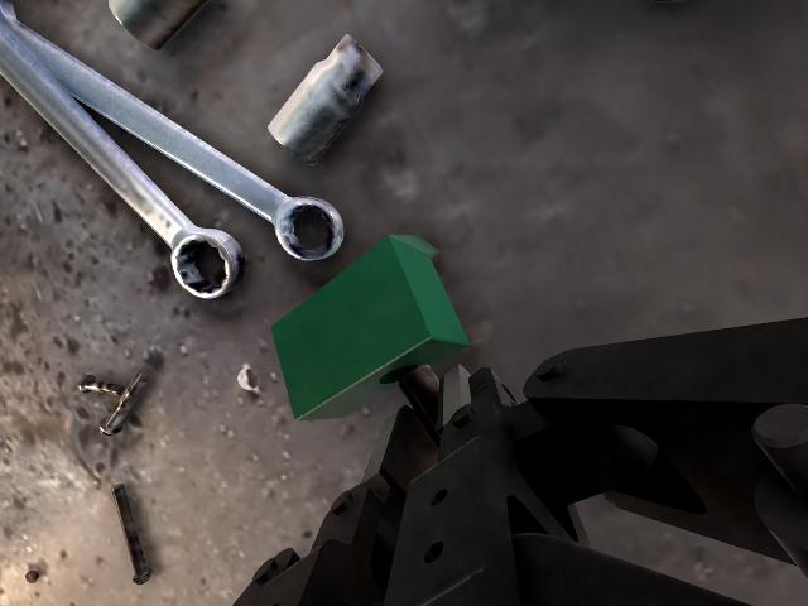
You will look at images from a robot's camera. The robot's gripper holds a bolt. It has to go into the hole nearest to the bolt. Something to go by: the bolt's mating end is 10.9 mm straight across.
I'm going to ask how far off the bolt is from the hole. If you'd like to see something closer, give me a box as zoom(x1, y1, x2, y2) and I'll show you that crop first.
zoom(340, 310, 470, 440)
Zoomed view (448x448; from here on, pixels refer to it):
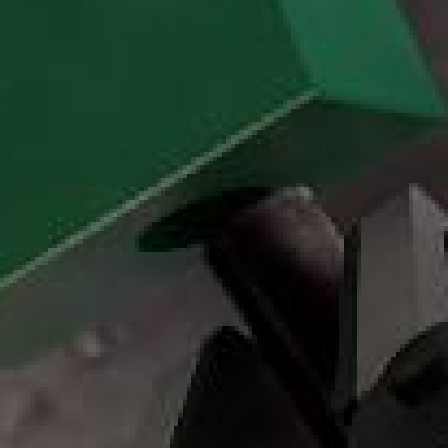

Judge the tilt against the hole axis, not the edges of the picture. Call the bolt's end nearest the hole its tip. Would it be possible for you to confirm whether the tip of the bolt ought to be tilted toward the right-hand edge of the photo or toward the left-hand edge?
It ought to be tilted toward the right-hand edge.

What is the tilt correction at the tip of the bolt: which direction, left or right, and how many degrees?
Right, 12°

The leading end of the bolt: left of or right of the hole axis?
right

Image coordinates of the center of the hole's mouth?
(204,220)

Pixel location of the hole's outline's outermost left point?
(134,247)

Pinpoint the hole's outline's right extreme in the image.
(274,193)

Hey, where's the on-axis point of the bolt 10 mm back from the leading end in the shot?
(319,320)

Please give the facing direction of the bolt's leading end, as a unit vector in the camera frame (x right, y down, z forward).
[-0.53, -0.73, 0.43]

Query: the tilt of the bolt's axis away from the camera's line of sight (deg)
73

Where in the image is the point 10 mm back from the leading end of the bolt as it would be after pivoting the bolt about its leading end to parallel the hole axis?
(297,333)

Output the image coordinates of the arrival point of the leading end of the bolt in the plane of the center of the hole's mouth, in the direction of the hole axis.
(247,204)
